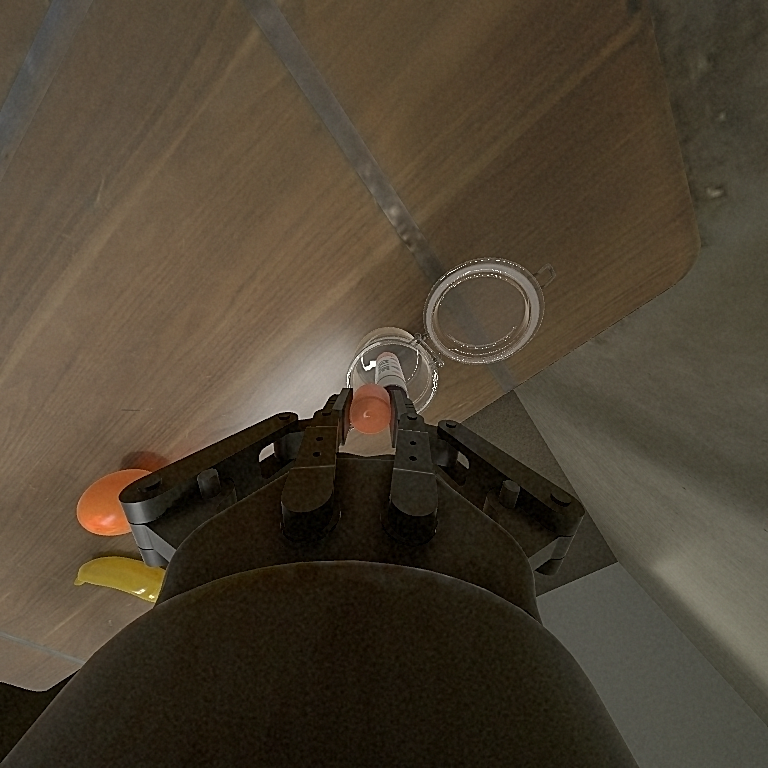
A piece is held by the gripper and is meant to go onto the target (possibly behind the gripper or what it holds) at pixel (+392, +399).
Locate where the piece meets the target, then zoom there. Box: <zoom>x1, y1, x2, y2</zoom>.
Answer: <zoom>290, 340, 410, 460</zoom>
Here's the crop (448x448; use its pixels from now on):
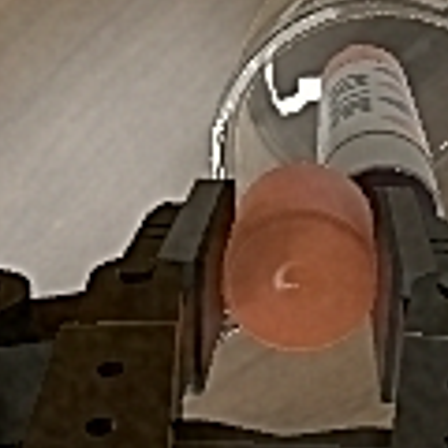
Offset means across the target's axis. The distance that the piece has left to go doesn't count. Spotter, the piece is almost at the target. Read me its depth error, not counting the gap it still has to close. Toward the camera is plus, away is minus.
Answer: +2.0 mm
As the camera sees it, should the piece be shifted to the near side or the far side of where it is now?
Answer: the far side
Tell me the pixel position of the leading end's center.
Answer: (304, 227)
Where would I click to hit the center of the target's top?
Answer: (382, 221)
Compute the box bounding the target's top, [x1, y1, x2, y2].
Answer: [321, 164, 443, 275]
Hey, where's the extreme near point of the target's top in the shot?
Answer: (381, 163)
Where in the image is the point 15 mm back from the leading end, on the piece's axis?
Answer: (301, 260)
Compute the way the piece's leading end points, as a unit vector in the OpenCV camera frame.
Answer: [-0.02, -0.32, 0.95]
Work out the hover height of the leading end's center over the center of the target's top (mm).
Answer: 5.3
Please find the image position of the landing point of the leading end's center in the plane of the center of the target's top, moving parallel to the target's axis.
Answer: (304, 216)
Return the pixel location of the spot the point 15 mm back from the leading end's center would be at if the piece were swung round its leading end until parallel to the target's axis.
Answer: (302, 263)
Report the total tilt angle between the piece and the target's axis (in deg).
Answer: 3.0
